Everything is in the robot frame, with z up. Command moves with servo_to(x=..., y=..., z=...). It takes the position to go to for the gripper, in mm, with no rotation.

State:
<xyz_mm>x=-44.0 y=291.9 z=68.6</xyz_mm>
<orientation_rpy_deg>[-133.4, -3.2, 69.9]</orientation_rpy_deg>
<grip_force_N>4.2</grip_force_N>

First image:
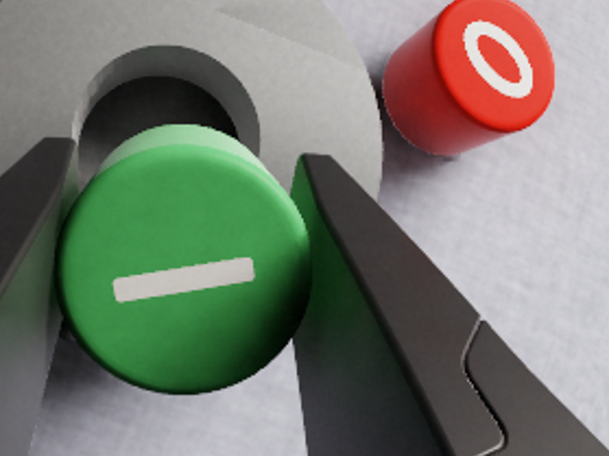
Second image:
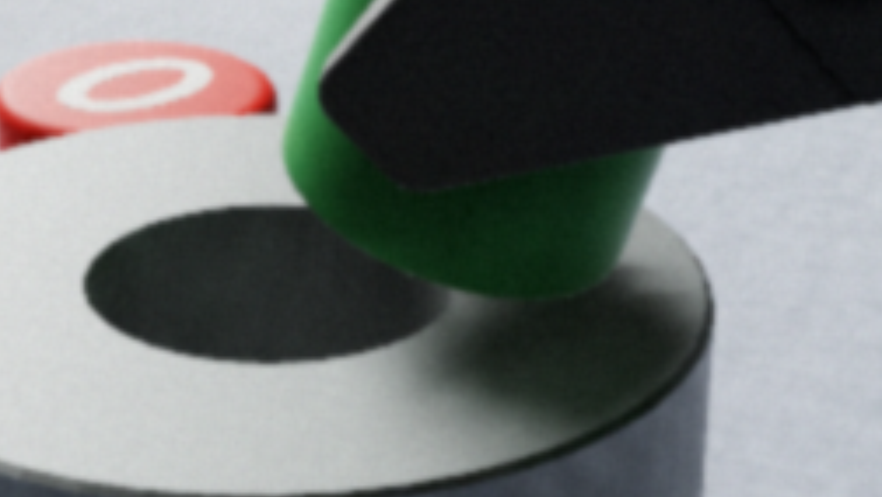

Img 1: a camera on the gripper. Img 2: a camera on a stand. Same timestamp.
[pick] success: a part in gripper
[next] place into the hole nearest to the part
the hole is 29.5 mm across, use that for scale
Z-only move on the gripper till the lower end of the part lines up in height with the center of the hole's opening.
servo_to(x=-44.0, y=291.9, z=62.1)

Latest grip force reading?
4.2 N

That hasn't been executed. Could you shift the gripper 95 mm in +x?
servo_to(x=51.0, y=291.9, z=68.6)
